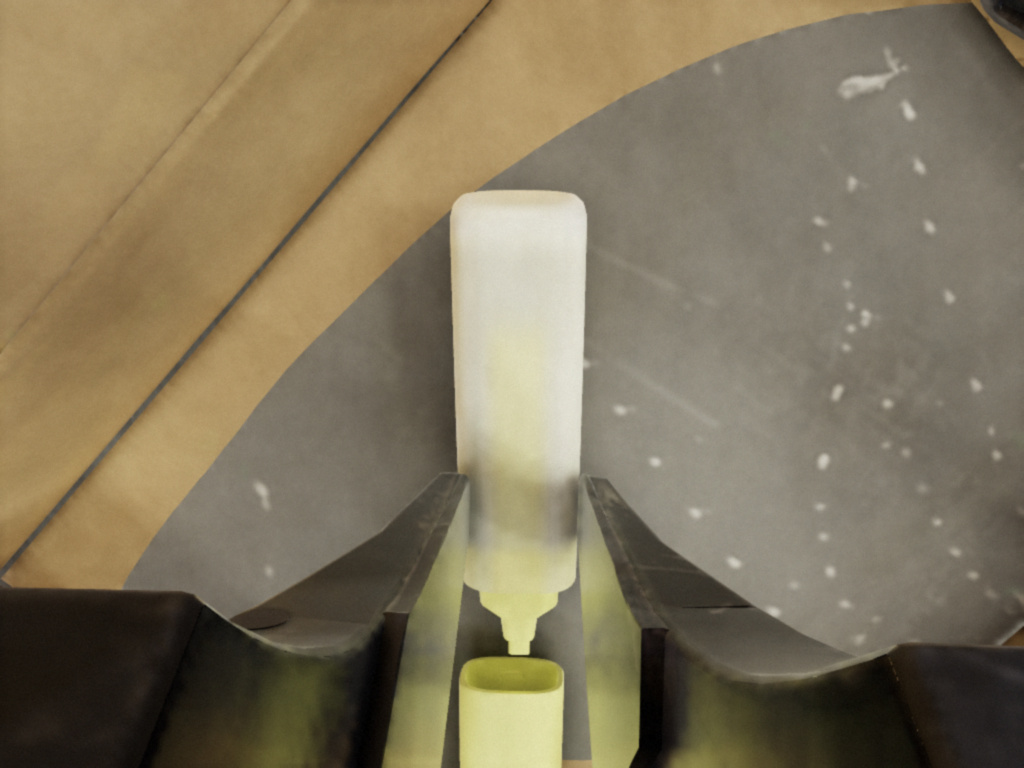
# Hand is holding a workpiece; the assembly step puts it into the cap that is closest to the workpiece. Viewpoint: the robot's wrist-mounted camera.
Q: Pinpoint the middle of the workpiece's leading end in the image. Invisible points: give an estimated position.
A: (519, 652)
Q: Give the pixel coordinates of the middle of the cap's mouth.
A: (511, 674)
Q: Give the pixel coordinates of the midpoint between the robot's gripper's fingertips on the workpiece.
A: (519, 468)
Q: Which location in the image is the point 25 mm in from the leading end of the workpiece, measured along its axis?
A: (518, 561)
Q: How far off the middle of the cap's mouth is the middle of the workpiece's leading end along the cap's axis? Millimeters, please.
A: 7.6 mm
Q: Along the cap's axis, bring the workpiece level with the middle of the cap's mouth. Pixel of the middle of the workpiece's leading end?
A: (518, 684)
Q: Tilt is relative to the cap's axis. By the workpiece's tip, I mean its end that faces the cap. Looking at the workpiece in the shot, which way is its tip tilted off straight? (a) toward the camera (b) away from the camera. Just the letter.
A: b
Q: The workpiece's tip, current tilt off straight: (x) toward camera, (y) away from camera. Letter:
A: y
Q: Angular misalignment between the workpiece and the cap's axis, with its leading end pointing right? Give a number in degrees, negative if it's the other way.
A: 0.6
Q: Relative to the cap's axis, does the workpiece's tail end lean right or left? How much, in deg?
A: 0.6 degrees left
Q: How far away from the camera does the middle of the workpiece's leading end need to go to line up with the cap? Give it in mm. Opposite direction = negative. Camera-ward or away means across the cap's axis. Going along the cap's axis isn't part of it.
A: 4.2
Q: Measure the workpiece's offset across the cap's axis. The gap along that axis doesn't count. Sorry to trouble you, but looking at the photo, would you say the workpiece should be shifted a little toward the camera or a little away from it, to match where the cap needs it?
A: away
